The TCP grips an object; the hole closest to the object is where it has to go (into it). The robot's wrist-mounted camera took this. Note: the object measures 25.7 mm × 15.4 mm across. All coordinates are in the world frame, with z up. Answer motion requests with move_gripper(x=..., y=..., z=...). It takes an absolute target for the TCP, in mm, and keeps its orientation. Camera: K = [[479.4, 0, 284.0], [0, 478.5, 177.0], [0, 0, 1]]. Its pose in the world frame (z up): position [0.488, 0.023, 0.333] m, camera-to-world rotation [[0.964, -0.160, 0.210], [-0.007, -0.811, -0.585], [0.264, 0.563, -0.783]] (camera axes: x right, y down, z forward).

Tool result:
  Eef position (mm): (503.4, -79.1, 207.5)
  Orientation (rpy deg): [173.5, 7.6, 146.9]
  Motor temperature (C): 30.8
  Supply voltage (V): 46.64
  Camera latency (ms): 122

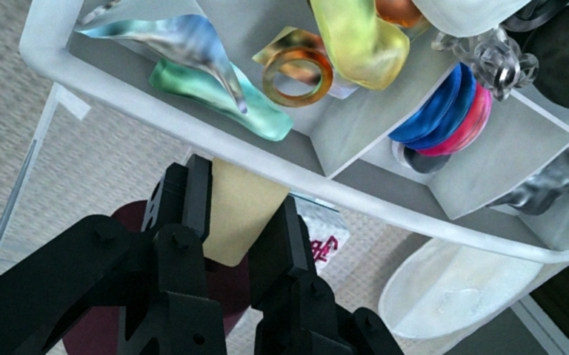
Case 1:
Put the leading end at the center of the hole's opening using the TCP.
move_gripper(x=496.8, y=-91.0, z=196.8)

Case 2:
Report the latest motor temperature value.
30.8 C

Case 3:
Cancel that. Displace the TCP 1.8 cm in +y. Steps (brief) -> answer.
Now at (503.4, -79.1, 207.5)
Move by (0.0, 18.0, 0.0)
x: 503.4 + 0.0 = 503.4
y: -79.1 + 18.0 = -61.1
z: 207.5 + 0.0 = 207.5
=> move_gripper(x=503.4, y=-61.1, z=207.5)
